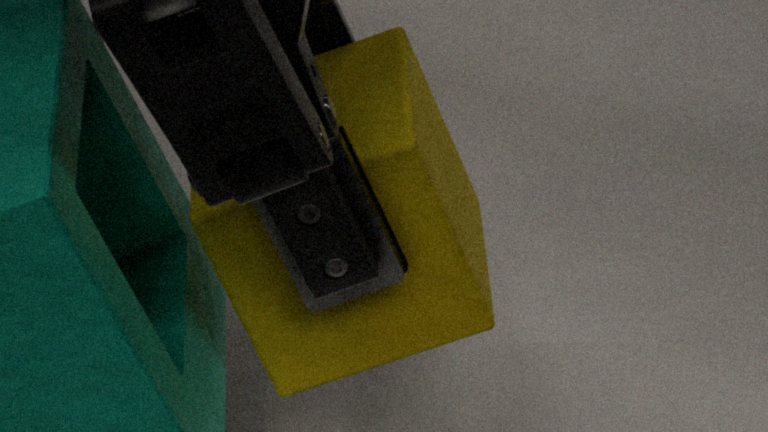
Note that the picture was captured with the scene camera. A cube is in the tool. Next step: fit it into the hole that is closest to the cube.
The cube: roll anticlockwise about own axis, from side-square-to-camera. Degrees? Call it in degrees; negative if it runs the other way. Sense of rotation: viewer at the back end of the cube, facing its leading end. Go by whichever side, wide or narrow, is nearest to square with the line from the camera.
+32

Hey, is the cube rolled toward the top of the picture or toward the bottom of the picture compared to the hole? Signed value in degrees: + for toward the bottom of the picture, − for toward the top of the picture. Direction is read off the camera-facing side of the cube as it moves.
-1

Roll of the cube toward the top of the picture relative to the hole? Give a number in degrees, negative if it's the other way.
+1

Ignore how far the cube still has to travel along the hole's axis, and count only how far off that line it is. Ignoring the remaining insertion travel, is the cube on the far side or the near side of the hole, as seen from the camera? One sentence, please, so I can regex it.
It is on the far side.

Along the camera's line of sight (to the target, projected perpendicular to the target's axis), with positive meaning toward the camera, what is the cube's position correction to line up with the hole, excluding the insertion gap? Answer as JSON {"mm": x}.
{"mm": 28}

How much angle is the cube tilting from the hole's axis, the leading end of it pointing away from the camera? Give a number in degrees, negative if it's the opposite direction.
-1

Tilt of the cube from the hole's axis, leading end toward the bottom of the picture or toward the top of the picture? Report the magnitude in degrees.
Up, 1 degree
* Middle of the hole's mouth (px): (134, 215)
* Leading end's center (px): (235, 247)
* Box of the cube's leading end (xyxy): [187, 96, 279, 401]
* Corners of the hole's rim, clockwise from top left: (86, 56), (187, 239), (183, 379), (75, 189)
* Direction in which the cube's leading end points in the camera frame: [-0.93, 0.32, 0.16]
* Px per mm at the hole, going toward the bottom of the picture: 4.8
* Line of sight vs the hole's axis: 75 degrees
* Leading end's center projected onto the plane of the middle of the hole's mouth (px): (188, 264)
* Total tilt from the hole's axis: 1 degree
